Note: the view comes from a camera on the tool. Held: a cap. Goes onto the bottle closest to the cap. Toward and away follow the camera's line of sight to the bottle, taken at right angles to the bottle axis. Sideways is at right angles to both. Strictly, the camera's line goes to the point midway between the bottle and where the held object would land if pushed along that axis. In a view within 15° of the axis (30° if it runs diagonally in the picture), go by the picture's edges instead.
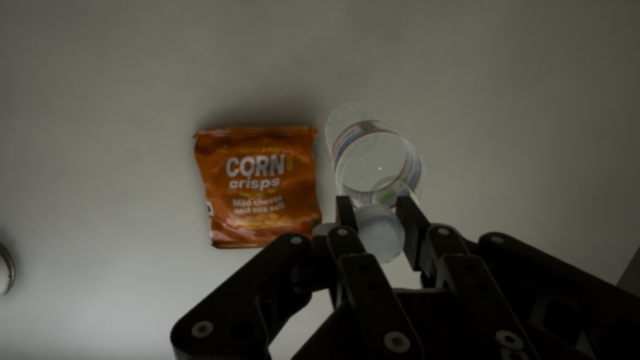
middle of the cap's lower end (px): (372, 228)
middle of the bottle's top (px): (392, 198)
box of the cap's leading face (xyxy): [345, 203, 398, 252]
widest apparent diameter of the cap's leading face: 54 px
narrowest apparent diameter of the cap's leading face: 48 px
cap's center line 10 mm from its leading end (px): (376, 237)
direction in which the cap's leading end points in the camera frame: [-0.05, -0.29, 0.95]
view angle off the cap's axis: 28 degrees
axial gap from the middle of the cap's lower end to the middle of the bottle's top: 35 mm
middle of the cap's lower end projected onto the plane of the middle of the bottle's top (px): (361, 199)

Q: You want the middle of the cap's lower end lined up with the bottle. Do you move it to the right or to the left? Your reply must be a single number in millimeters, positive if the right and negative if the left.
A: 18

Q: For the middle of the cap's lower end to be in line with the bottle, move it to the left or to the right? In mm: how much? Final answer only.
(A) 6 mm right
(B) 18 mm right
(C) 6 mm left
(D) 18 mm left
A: B

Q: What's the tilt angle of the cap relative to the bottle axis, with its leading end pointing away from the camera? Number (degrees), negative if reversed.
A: 5

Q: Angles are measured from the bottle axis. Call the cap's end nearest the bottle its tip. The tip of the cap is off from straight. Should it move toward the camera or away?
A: toward
